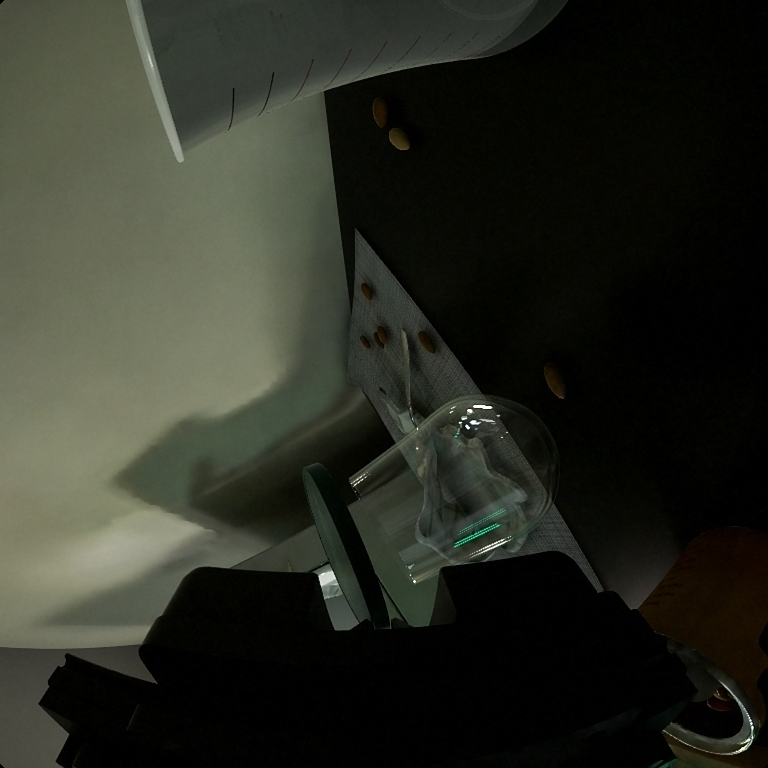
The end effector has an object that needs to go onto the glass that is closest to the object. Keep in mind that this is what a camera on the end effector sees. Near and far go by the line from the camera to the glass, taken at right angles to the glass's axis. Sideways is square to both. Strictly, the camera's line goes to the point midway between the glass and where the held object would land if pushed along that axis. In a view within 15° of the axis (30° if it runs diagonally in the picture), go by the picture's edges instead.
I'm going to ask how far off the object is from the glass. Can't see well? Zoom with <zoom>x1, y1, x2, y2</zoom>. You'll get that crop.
<zoom>200, 360, 500, 660</zoom>
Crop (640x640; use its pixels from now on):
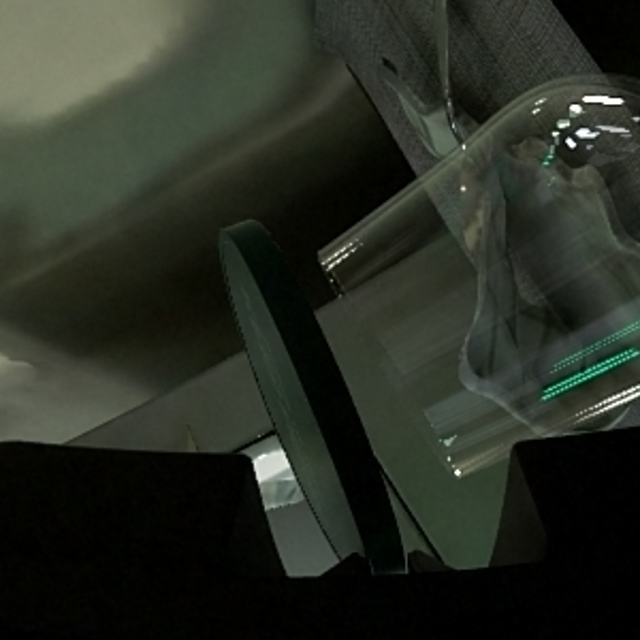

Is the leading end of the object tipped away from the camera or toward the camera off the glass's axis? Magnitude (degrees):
Away, 11 degrees

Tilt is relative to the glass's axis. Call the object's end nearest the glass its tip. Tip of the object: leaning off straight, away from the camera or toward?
Away

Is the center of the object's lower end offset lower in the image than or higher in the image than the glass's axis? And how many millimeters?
0 mm

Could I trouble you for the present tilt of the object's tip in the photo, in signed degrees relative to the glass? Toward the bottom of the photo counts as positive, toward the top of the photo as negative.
+9°

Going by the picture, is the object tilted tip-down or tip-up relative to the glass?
tip-down
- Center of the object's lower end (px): (316, 406)
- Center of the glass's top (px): (384, 367)
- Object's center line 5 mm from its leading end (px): (295, 414)
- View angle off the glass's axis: 87 degrees
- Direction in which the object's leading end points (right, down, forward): [0.90, -0.25, 0.37]
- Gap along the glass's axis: 19 mm
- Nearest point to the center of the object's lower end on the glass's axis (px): (321, 403)
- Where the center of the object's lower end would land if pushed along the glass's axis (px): (389, 364)
